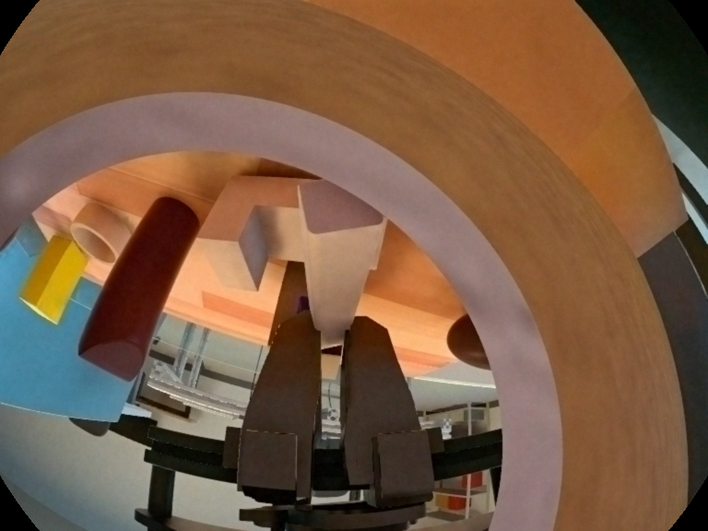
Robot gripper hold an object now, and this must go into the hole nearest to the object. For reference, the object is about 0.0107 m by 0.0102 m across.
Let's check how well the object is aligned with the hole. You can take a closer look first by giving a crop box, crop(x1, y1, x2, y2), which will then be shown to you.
crop(230, 250, 400, 420)
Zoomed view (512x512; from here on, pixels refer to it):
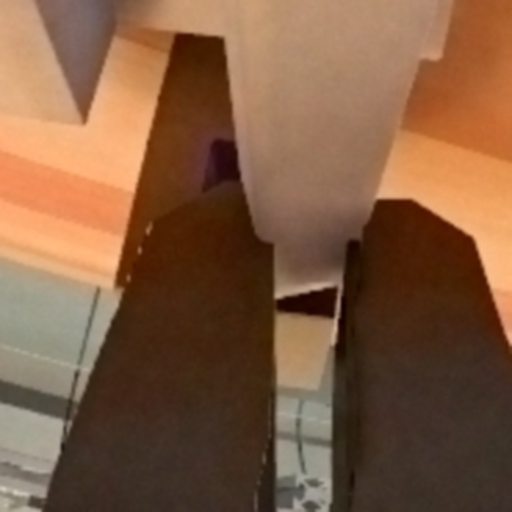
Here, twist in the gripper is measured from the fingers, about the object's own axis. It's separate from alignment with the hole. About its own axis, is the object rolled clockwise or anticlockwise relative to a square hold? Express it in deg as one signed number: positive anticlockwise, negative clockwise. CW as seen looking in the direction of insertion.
14
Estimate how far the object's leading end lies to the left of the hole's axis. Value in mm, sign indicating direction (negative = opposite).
-5
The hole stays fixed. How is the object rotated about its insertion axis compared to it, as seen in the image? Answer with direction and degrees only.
counterclockwise 20 degrees
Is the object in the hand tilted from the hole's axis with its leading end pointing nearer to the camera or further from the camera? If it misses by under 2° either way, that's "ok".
further
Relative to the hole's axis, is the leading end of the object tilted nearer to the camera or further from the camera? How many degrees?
7° further
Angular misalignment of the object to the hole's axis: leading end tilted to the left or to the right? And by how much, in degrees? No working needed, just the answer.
1° right
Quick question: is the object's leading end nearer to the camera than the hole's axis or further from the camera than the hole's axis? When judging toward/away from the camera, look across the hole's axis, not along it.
nearer
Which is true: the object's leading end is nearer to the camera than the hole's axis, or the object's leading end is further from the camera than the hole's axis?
nearer
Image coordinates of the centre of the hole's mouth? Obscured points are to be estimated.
(257, 191)
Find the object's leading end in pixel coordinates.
(299, 252)
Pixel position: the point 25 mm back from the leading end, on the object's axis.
(304, 181)
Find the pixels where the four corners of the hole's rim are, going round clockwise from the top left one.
(212, 138), (317, 152), (305, 246), (193, 230)
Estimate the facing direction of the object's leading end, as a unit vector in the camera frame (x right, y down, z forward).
[-0.10, 0.48, 0.87]
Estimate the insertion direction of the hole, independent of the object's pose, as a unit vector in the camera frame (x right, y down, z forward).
[-0.12, 0.58, 0.81]
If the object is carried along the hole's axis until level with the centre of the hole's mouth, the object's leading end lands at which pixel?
(298, 260)
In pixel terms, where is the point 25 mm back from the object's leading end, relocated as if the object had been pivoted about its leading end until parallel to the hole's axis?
(309, 152)
